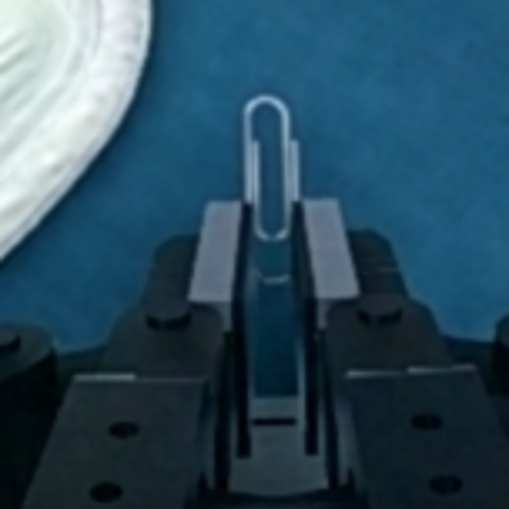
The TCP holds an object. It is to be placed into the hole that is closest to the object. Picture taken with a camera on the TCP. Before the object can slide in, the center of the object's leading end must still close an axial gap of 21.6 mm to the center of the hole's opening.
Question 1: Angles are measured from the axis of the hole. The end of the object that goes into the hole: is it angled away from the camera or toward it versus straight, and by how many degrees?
Toward the camera, 12°

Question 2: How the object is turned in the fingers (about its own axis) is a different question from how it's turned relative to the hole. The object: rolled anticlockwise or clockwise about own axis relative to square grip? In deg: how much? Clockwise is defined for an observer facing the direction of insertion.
Hard to tell from this view: somewhere between 15° clockwise and 15° anticlockwise. A closer look or another angle would help.

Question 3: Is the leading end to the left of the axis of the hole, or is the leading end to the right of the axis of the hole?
right

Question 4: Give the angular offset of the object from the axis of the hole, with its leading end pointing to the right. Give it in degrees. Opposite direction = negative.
0

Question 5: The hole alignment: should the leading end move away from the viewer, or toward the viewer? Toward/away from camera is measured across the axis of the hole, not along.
toward

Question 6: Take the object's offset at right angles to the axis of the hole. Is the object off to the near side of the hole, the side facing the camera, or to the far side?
far

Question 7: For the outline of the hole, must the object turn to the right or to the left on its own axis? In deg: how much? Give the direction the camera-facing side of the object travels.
Hard to tell from this view: somewhere between 6° left and 24° right. I'd look again from closer, or from another side.

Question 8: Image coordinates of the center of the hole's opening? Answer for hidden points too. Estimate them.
(266, 422)

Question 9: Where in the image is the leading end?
(274, 284)

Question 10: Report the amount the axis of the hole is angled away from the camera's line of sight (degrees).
60

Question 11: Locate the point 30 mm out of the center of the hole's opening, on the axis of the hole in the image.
(262, 243)

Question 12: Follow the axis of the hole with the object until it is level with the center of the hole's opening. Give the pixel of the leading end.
(276, 407)
